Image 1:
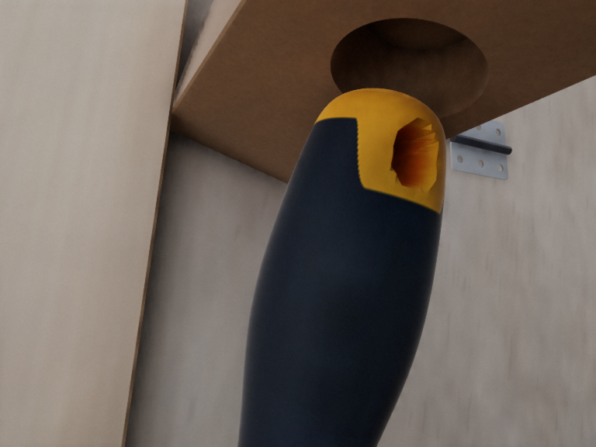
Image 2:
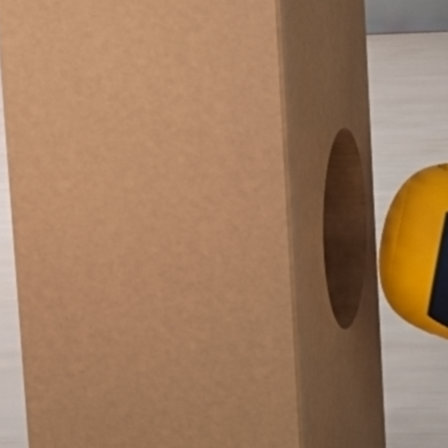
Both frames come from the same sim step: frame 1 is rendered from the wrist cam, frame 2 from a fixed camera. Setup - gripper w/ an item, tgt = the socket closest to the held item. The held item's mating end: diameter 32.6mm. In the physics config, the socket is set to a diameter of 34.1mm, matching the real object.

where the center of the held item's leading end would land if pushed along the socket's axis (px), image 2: (342, 235)
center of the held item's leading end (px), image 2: (382, 235)
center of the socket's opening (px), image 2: (345, 228)
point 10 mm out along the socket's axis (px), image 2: (404, 228)
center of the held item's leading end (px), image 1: (388, 98)
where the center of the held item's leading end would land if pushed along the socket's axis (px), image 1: (394, 72)
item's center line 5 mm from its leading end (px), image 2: (411, 241)
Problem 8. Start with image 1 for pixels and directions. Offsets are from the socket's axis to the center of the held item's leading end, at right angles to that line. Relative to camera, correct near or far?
Far
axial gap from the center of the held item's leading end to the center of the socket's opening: 6.7 mm
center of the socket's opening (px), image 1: (405, 76)
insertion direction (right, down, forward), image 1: [0.25, -0.92, 0.31]
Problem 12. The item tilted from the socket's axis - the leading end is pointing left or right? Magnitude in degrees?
right, 1 degree
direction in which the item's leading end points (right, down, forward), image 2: [-0.96, -0.18, 0.21]
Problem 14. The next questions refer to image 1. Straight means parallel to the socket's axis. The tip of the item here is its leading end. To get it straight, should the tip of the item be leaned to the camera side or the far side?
Lean it 14° to the far side.
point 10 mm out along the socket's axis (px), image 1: (397, 115)
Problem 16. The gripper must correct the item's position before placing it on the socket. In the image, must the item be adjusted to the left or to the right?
To the right
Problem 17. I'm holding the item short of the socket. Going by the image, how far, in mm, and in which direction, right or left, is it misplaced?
2.5 mm, left
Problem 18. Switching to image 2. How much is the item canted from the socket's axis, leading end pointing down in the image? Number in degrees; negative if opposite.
-10
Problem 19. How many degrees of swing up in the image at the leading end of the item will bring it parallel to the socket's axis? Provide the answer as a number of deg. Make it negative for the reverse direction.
-10
